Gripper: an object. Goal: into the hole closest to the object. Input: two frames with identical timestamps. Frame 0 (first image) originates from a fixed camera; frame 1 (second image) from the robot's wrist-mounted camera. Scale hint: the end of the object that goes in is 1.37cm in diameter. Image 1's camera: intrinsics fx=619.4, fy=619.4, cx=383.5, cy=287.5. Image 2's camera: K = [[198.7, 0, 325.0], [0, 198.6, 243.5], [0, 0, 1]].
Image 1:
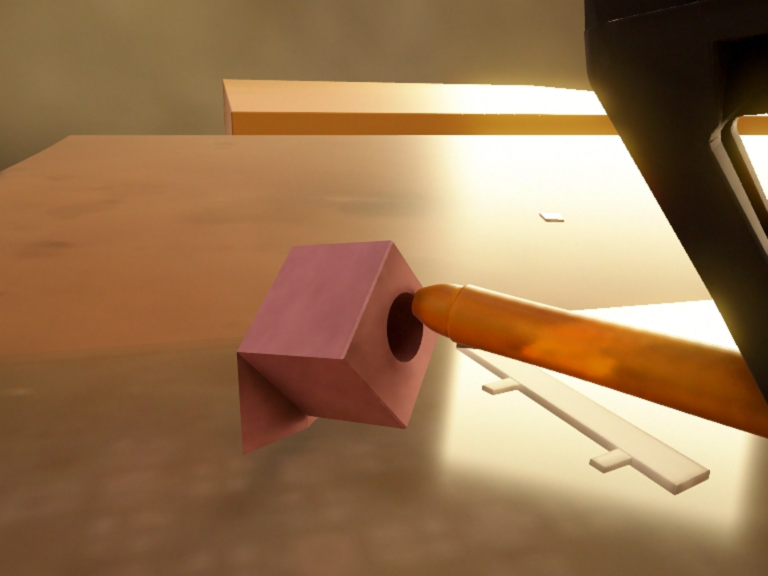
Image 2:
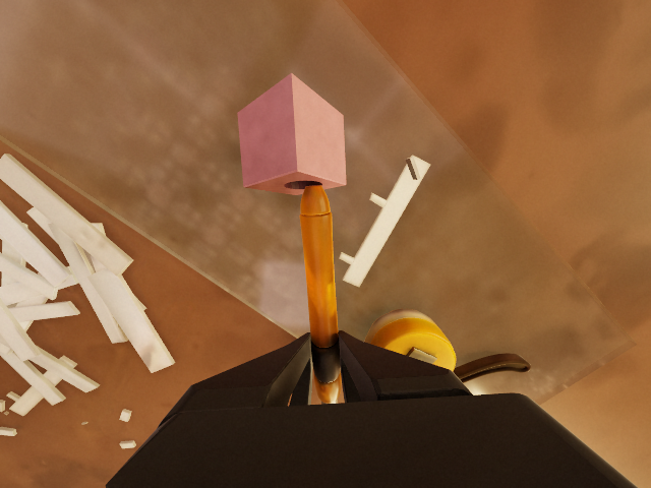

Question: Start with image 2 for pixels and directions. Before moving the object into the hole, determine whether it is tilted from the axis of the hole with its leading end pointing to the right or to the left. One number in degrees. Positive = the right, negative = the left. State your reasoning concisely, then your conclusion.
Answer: Leading end at (313, 185)
50 mm back along its center line: (321, 292)
If it were straight, that would be at (320, 305)
The difference has a component of 2.6 px to the right
At about 2.19 px/mm, that's 2.6 / 2.19 = 1.2 mm
Its tail end leans asin(1.2 / 50) = 1° that way, so its leading end points to the left
=> -1
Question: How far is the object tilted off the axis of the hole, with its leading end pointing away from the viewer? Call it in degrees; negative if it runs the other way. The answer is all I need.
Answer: -14
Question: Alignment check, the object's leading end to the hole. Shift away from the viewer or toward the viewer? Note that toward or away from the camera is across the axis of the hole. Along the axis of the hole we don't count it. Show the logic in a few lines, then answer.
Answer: Image 2: leading end at (313, 185), hole at (303, 185)
Image 1: leading end at (417, 301), hole at (405, 327)
Let g be the gap along the axis, d the offset away from image 2's camera, and s the offset to the right in image 2
s ≈ 4.2 mm
In image 2 it looks 0.3 mm out along the axis: 0.98 g + 0.22 d - 0.01 s = 0.3
In image 1 it looks -6.3 mm across the axis (down is positive): 0.96 d - 0.27 s = -6.3
Solving: g = 1.6 mm, d = -5.4 mm
=> Away
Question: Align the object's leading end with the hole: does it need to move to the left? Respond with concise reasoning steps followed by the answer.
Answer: Leading end at (313, 185), hole at (303, 185)
Gap along the axis ≈ 1.5 mm
Pushed straight in, it lands at (313, 182)
Its miss has a component of 10.1 px to the right
Scale that way ≈ 2.39 px/mm
Offset = 10.1 / 2.39 = 4.2 mm
=> Yes
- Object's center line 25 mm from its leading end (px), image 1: (517, 328)
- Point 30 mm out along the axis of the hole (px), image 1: (528, 331)
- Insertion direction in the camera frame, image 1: [-0.84, 0.01, 0.55]
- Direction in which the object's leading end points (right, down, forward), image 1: [-0.85, -0.23, 0.47]
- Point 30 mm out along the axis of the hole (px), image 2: (307, 254)
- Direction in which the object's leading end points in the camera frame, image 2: [-0.06, -0.95, -0.32]
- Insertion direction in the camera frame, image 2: [-0.05, -1.00, -0.07]
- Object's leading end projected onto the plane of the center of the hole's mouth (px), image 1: (412, 301)
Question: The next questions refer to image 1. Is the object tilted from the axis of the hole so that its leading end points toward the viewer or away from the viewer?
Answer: Toward
